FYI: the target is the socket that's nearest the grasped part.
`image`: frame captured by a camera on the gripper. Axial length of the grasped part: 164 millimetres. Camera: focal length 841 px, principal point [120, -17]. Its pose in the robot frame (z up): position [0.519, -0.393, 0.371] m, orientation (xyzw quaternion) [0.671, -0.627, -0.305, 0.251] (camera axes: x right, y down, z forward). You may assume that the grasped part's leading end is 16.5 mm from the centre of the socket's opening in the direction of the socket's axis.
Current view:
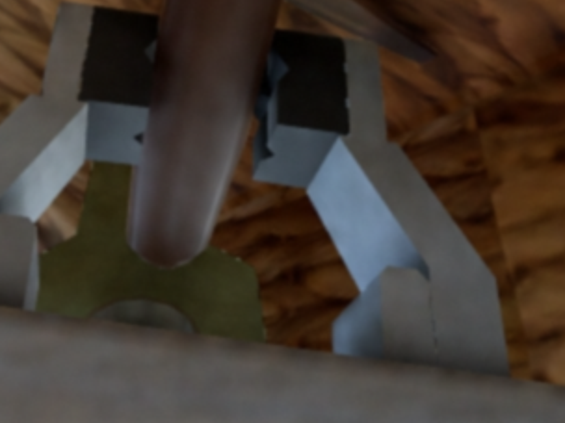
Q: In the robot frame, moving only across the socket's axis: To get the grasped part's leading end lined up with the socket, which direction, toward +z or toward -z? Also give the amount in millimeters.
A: 12.4 mm +z

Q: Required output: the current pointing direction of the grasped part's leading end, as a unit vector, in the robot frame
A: [-1.00, 0.04, -0.01]

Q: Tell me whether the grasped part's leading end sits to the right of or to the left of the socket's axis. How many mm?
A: 0.5 mm right

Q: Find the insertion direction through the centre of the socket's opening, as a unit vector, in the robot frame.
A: [-1.00, 0.05, 0.00]

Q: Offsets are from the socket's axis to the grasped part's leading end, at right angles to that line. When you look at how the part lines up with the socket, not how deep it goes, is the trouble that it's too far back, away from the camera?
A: Yes

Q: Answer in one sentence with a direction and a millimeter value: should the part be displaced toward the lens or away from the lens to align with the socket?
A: It should be displaced 12.7 mm toward the lens.

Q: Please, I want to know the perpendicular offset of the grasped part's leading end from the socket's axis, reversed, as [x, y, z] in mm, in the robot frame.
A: [0.1, 2.6, 12.4]

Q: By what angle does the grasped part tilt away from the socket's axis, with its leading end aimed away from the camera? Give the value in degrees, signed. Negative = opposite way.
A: 0.5

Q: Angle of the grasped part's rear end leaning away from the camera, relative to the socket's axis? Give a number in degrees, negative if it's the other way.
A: -0.5

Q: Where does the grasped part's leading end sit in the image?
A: [166, 245]

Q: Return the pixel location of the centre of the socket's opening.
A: [140, 337]

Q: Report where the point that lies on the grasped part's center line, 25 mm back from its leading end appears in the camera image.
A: [181, 181]

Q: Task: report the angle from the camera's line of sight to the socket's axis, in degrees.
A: 21.2

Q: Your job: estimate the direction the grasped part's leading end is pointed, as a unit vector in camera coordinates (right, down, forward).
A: [-0.07, 0.68, 0.73]

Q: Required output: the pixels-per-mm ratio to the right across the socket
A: 5.0

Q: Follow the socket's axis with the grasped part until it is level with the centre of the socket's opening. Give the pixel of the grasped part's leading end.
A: [157, 280]

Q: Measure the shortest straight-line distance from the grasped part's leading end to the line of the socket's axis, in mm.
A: 12.7
